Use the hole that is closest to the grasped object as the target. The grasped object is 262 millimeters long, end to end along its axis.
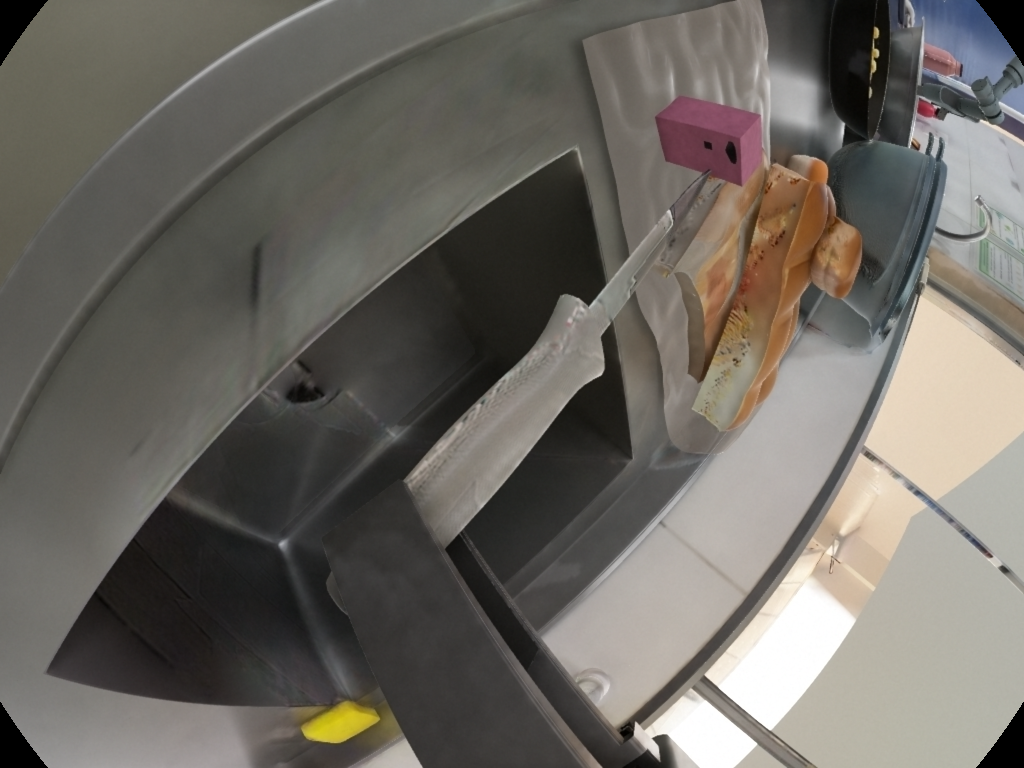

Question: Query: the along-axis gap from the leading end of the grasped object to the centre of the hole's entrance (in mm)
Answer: 20.3
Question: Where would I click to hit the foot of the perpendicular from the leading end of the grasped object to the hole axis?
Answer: (715,169)
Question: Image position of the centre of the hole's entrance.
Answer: (730,152)
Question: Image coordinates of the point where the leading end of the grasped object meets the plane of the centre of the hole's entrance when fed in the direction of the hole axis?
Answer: (725,154)
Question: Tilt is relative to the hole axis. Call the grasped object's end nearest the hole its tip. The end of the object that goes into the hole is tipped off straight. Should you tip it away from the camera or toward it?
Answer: toward
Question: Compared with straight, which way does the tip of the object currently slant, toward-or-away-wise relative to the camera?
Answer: Away from the camera
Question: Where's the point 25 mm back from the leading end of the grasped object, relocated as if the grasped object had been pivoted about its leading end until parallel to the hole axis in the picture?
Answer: (688,194)
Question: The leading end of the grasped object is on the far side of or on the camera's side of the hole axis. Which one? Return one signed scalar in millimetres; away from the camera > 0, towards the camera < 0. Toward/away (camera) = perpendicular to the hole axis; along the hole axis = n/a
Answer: 4.5
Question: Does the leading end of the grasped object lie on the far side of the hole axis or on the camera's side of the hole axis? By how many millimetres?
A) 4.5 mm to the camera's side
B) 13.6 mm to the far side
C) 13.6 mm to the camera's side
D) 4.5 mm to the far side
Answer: D
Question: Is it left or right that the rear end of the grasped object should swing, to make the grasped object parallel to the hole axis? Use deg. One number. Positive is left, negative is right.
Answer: 1
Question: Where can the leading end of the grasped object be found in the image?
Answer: (709,171)
